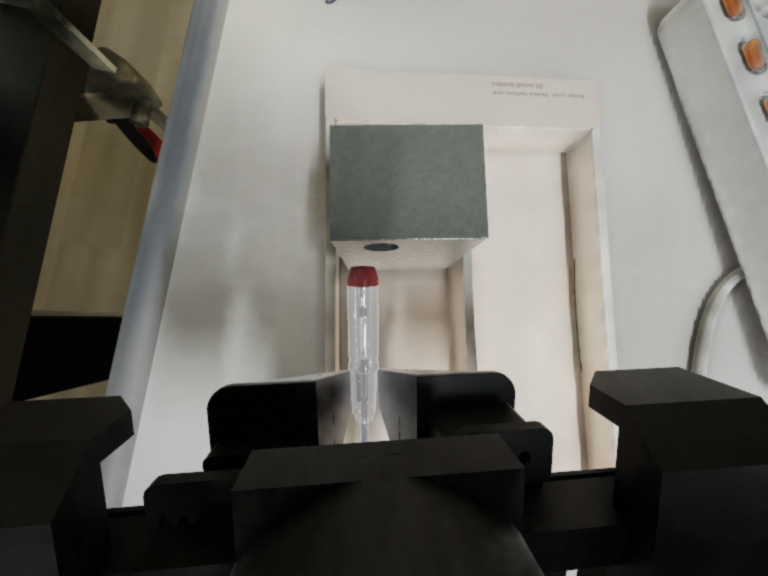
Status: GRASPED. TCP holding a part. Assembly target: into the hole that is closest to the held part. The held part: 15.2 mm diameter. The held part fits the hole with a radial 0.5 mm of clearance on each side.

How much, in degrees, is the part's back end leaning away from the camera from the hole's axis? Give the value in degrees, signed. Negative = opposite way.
+13

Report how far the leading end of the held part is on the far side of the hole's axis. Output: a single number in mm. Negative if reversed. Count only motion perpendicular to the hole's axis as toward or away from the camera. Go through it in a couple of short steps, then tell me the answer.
Leading end at (362, 266), hole at (381, 247)
Gap along the axis ≈ 8.0 mm
Pushed straight in, it lands at (362, 250)
Its miss has a component of 2.4 px away from the camera
Scale that way ≈ 0.47 px/mm
Offset = 2.4 / 0.47 = 5.1 mm
Final answer: +5.1

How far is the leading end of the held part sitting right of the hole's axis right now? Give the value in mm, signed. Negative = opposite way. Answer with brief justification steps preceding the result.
Leading end at (362, 266), hole at (381, 247)
Gap along the axis ≈ 8.0 mm
Pushed straight in, it lands at (362, 250)
Its miss has a component of 18.9 px left
Scale that way ≈ 2.13 px/mm
Offset = 18.9 / 2.13 = 8.9 mm
Final answer: -8.9

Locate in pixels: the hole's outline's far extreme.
(380, 251)

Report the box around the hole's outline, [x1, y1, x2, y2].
[363, 243, 398, 251]

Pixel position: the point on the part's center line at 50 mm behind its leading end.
(363, 367)

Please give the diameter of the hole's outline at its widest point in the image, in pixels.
35 px

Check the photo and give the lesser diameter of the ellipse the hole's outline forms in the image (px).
8 px

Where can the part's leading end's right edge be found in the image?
(375, 266)

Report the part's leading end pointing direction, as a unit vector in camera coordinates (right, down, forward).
[0.00, -0.99, -0.14]

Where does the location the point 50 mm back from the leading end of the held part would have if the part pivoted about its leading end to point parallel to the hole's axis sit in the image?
(363, 374)
